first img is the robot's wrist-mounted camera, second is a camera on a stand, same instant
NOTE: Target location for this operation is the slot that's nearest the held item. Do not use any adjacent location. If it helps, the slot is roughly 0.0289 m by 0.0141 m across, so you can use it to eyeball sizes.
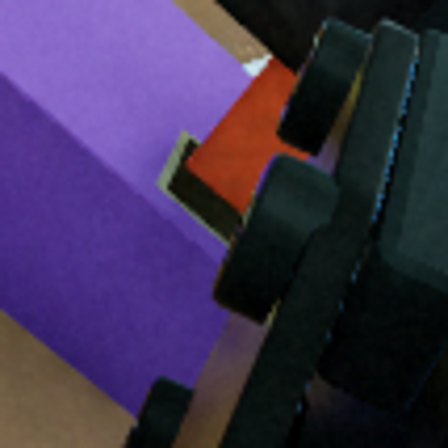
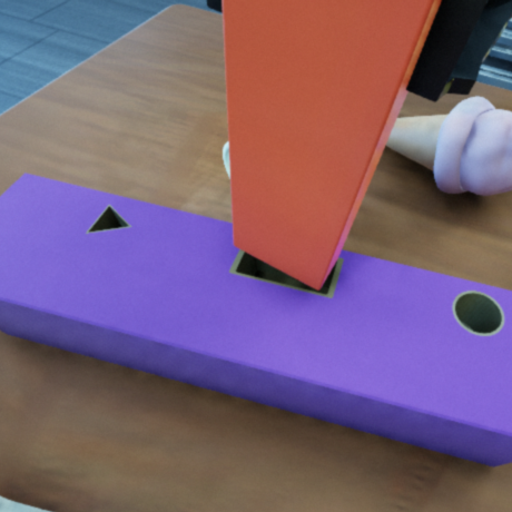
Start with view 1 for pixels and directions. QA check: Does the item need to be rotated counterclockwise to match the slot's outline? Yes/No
Yes

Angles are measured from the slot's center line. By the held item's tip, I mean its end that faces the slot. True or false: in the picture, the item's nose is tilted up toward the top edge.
False

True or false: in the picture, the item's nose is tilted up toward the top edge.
False

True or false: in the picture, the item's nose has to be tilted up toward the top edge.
True
